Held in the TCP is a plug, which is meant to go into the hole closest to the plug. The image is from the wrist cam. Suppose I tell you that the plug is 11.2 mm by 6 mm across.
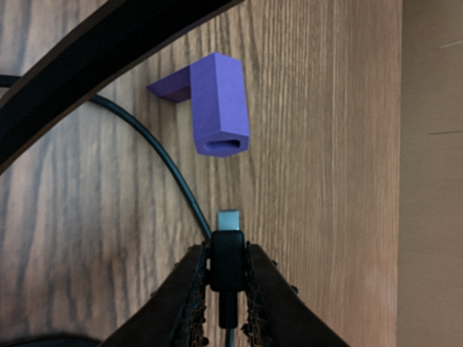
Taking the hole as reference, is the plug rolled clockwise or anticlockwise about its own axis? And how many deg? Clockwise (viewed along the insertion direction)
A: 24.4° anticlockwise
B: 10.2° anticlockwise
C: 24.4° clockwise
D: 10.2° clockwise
B
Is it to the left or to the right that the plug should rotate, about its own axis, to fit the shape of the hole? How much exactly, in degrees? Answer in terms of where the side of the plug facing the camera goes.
10.2° right
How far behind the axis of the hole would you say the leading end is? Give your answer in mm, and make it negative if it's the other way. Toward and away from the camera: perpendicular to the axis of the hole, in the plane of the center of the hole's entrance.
1
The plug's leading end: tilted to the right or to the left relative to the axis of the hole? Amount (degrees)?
4.3° right
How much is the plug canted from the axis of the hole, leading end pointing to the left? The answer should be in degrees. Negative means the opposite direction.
-4.3
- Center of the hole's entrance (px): x=222, y=145
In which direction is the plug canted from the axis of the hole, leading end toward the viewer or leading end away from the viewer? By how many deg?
1.0° toward
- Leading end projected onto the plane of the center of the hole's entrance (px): x=222, y=146
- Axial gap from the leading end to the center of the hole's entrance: 24 mm
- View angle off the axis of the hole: 63.9°
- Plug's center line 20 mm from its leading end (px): x=228, y=271
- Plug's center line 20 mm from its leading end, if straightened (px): x=232, y=271
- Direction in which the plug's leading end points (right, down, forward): [-0.01, -0.94, 0.33]
